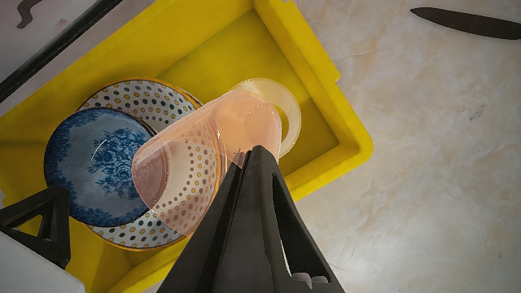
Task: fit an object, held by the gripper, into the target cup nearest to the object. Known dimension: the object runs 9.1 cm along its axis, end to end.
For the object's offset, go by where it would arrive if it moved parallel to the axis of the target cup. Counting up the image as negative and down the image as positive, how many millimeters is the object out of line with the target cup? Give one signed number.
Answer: +4.8 mm
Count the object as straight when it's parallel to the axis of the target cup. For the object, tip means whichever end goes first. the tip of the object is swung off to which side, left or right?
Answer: right
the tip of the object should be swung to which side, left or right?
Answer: left
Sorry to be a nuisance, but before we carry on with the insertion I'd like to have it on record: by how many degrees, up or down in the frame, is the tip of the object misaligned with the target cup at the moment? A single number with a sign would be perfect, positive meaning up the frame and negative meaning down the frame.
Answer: +32°
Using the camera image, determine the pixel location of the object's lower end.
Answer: (246, 123)
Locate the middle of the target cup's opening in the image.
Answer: (257, 121)
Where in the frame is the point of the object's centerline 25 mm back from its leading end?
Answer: (236, 139)
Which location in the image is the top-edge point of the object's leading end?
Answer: (238, 89)
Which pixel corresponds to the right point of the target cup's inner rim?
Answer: (299, 120)
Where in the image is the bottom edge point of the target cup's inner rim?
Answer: (257, 162)
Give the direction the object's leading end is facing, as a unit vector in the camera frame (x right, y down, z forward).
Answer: [0.26, -0.55, 0.79]
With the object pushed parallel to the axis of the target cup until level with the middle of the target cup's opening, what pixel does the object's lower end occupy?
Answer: (252, 125)
